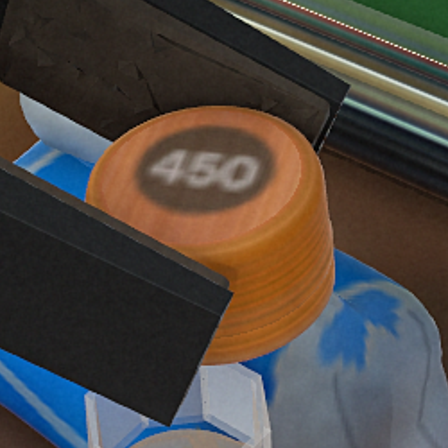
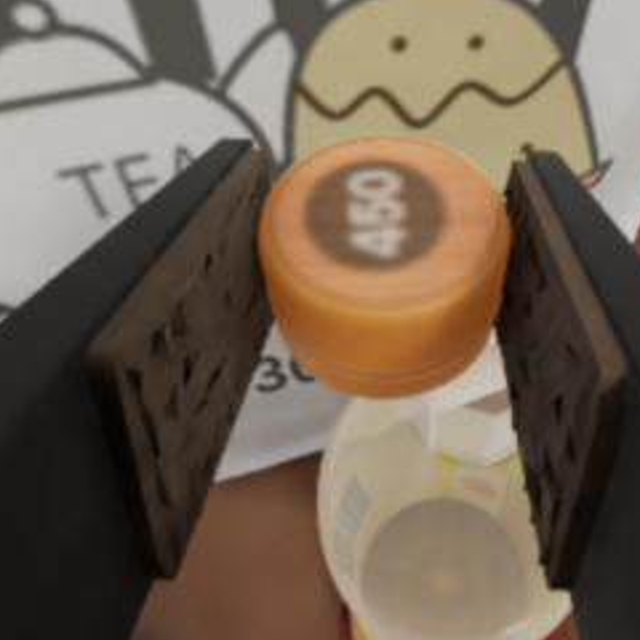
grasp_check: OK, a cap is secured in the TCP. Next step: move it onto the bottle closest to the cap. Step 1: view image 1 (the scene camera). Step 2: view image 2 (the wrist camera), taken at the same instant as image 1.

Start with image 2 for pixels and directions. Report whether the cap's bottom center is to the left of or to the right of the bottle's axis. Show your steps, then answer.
Bottom at [386, 299], bottle at [482, 348]
Gap along the axis ≈ 11.3 mm
Pushed straight on, it lands at [389, 343]
Its miss has a component of 93.1 px to the left
Scale that way ≈ 6.25 px/mm
Offset = 93.1 / 6.25 = 14.9 mm
Answer: Left
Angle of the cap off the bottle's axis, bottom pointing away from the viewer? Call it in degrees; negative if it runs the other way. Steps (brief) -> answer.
If it were straight, the cap would be seen about 38° from end-on
It's seen about 34° from end-on
Its rear end leans 38 - 34 = 4° toward the viewer, so its bottom points away from the viewer
Answer: 4
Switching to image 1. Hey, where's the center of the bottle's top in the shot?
[176, 412]
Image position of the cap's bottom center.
[219, 282]
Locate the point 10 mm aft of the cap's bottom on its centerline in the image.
[210, 227]
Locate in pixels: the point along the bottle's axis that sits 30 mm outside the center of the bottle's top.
[160, 249]
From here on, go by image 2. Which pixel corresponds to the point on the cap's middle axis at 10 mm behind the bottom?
[386, 256]
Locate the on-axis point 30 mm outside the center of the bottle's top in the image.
[504, 210]
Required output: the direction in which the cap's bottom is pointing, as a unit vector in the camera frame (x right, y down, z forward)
[-0.04, 0.59, 0.80]
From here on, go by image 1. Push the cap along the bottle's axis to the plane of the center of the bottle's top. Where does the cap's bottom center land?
[222, 340]
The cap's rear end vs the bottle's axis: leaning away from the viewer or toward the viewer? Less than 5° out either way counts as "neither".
neither
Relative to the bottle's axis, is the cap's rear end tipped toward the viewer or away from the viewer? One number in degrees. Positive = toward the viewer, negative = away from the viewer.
0
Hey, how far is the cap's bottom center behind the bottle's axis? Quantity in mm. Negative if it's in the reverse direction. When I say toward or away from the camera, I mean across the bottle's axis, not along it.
13.0
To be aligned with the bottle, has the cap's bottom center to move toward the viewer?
Yes
